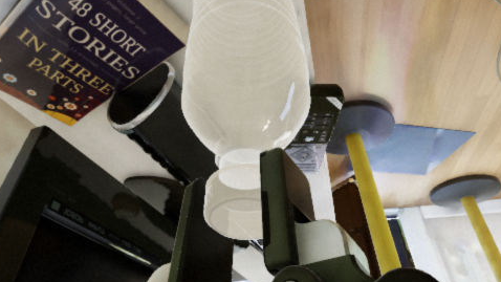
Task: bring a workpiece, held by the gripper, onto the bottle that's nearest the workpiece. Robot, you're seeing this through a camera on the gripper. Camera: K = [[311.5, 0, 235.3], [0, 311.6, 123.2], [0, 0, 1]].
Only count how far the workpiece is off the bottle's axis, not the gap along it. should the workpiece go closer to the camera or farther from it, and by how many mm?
farther from the camera, 14 mm

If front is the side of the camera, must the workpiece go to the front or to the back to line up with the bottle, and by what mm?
To the back, 14 mm.

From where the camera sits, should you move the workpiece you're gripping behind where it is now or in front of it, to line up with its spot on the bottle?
Behind

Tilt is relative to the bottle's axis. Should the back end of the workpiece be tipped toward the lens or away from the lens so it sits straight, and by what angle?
Away from the lens, 9°

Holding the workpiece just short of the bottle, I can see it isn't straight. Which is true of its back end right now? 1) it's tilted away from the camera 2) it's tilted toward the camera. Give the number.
2

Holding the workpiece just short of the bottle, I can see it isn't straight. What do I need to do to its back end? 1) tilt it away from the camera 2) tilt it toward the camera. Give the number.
1
